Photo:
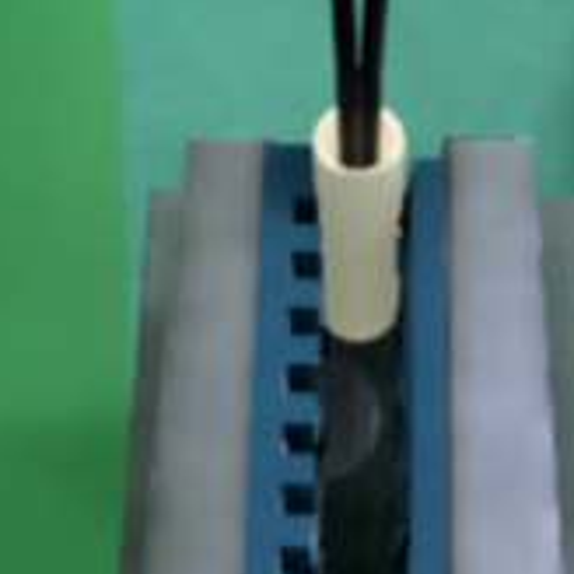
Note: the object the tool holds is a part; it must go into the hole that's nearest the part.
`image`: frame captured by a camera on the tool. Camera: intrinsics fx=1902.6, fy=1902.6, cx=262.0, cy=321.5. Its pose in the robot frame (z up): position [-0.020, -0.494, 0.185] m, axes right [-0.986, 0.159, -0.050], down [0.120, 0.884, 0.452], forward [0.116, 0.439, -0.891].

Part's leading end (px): [358, 315]
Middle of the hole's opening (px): [309, 417]
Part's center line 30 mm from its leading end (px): [358, 68]
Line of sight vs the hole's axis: 26°
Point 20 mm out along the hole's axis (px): [306, 292]
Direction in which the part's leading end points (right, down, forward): [0.04, 0.49, 0.87]
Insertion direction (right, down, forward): [0.03, 0.48, 0.88]
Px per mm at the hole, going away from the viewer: 11.5
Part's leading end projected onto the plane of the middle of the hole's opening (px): [356, 392]
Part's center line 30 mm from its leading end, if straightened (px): [363, 73]

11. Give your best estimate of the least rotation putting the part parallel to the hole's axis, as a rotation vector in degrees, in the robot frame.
[-1, 0, 0]

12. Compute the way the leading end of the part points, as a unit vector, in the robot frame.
[0.12, 0.82, -0.56]

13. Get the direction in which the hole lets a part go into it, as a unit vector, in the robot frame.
[0.13, 0.81, -0.57]

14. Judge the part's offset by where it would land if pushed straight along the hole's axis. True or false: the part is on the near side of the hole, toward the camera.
False

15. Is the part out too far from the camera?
Yes

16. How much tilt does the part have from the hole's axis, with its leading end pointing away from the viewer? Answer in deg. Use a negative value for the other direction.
-1
